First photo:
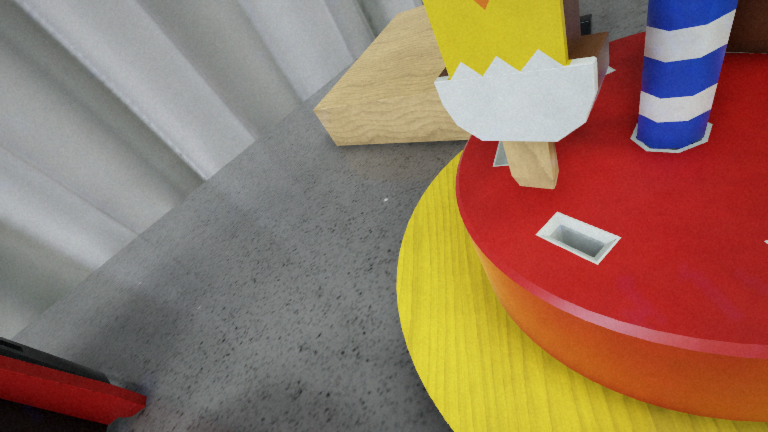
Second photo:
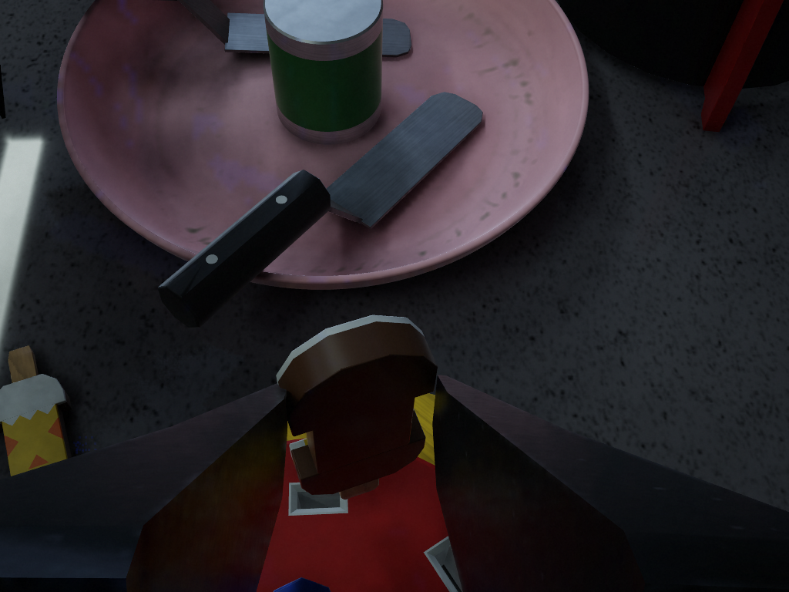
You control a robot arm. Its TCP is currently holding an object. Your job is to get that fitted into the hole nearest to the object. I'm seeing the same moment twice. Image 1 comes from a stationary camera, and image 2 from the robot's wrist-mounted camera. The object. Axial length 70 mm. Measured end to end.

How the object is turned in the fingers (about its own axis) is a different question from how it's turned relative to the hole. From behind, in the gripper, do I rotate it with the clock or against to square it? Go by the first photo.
with
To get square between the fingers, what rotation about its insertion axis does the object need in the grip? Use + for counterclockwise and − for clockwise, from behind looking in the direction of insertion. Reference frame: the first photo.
-20°
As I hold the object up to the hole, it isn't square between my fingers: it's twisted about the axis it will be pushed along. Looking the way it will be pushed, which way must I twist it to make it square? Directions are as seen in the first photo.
Clockwise
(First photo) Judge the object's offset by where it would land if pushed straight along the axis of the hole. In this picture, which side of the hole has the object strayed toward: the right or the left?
It has strayed toward the left.
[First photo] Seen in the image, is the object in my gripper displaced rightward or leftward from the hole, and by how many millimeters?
Leftward, 6.0 mm
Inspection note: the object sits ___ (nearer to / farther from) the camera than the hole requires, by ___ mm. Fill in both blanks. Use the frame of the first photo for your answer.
Farther from, 7.8 mm
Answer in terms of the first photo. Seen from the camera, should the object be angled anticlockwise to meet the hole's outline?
No
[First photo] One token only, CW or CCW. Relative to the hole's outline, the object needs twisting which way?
CW
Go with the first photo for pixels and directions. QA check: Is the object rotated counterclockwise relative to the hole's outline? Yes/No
Yes
